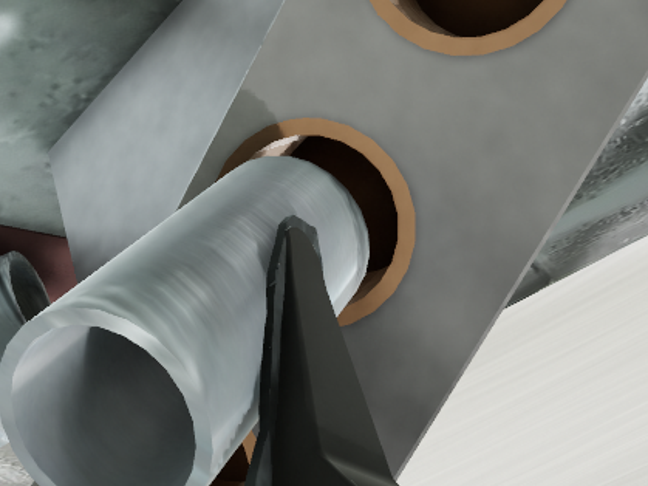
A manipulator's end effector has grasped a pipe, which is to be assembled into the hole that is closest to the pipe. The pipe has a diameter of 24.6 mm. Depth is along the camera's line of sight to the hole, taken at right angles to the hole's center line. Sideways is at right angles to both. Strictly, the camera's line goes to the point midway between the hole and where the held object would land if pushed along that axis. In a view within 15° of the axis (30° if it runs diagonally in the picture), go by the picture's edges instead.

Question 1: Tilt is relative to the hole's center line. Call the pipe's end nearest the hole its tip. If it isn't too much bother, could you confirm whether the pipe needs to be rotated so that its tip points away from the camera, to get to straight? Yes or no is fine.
Yes
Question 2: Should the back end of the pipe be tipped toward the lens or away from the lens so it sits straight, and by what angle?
Toward the lens, 11°
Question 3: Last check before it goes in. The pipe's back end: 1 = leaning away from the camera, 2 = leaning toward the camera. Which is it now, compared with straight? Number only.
1
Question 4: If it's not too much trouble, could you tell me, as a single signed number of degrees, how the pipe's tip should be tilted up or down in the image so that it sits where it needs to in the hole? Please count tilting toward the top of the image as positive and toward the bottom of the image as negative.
-6°
